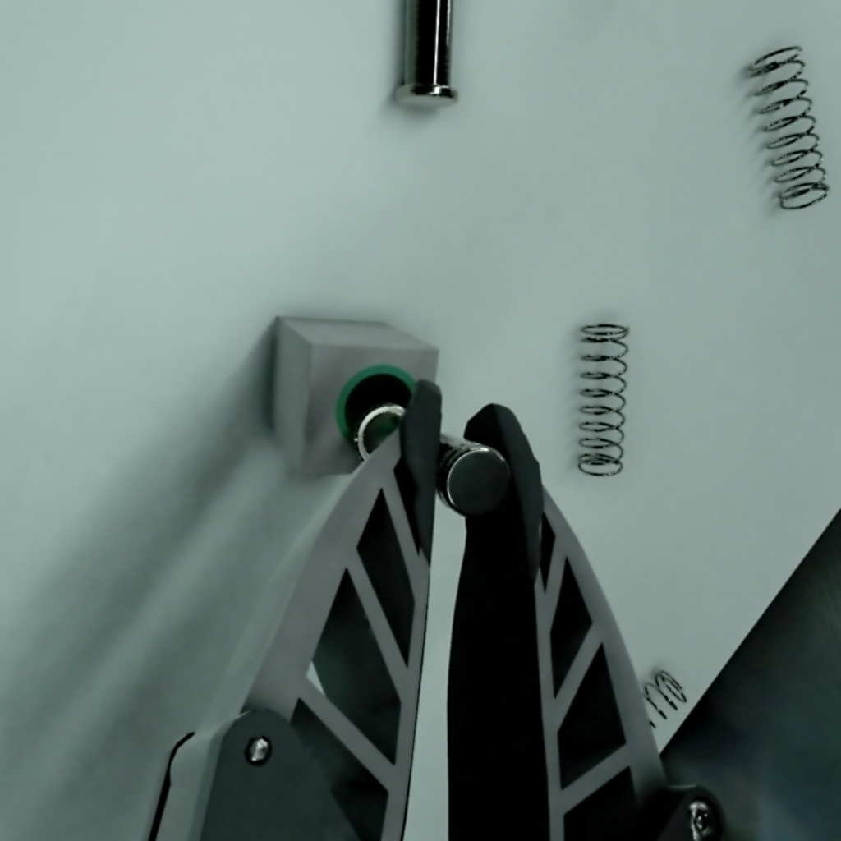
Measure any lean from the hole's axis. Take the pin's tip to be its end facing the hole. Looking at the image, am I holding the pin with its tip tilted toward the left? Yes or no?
No
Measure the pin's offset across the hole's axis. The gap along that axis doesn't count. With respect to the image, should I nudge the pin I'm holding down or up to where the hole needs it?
up
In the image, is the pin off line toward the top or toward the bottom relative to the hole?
Toward the bottom
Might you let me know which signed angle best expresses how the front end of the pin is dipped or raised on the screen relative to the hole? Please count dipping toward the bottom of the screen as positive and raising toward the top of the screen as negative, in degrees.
+12°
